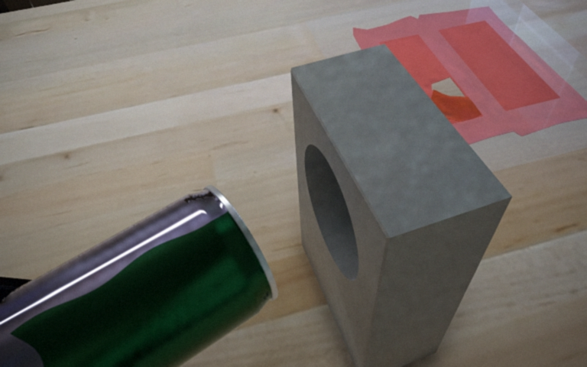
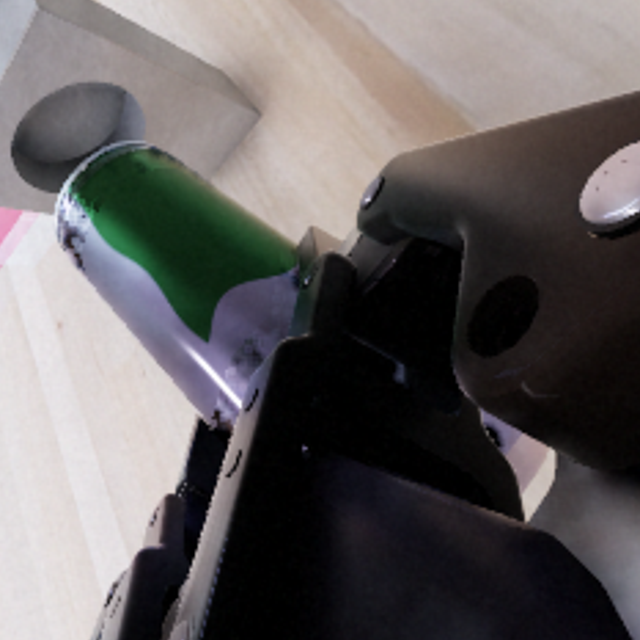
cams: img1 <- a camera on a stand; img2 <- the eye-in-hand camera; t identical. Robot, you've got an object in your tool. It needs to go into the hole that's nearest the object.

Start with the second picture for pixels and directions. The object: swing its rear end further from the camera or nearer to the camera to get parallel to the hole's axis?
further
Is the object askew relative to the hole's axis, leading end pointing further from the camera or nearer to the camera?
further
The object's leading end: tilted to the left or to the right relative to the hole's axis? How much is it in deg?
left, 13.4°
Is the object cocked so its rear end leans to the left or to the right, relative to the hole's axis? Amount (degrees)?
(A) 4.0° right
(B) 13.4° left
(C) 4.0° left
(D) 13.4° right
D
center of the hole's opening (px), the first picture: (329, 212)
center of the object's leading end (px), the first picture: (241, 241)
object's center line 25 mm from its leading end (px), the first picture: (184, 276)
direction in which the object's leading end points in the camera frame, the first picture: [0.82, -0.49, 0.31]
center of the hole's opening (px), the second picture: (82, 142)
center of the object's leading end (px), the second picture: (117, 204)
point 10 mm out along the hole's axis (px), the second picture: (90, 158)
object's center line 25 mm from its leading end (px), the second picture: (156, 240)
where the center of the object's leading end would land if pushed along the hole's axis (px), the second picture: (83, 142)
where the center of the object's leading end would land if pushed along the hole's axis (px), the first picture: (329, 213)
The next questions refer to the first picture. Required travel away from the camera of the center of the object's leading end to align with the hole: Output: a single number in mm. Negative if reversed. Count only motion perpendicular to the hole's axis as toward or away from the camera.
0
